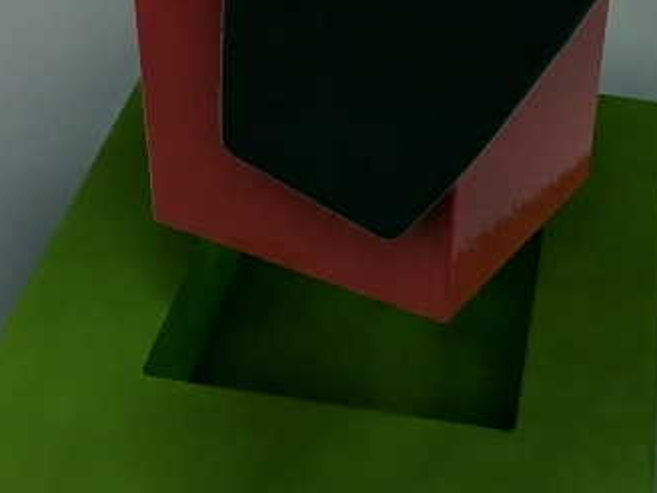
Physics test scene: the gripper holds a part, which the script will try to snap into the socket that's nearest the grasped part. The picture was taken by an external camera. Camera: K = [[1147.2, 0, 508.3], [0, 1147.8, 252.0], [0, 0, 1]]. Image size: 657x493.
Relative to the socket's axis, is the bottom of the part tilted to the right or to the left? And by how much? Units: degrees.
1.8° left
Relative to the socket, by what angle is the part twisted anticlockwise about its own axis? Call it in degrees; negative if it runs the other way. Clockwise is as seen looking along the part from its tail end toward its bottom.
-20.0
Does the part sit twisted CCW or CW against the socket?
It sits twisted 20.0° CW.
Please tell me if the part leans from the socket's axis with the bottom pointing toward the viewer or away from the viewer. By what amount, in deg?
16.0° toward
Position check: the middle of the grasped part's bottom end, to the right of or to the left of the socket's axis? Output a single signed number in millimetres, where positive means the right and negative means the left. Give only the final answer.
+2.6
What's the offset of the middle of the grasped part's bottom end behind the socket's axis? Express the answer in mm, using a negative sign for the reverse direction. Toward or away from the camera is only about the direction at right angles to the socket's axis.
+2.3
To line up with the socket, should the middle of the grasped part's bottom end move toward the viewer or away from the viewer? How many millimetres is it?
2.3 mm toward
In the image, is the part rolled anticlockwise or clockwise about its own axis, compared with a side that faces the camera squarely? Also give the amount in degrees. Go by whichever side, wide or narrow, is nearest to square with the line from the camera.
31.0° clockwise
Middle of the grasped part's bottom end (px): (384, 200)
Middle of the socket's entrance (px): (365, 264)
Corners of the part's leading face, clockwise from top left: (151, 223), (337, 107), (589, 180), (445, 327)
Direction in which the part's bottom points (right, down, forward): [-0.07, 0.85, 0.52]
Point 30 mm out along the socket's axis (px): (359, 88)
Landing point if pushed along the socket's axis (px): (384, 251)
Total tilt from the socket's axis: 16.1°
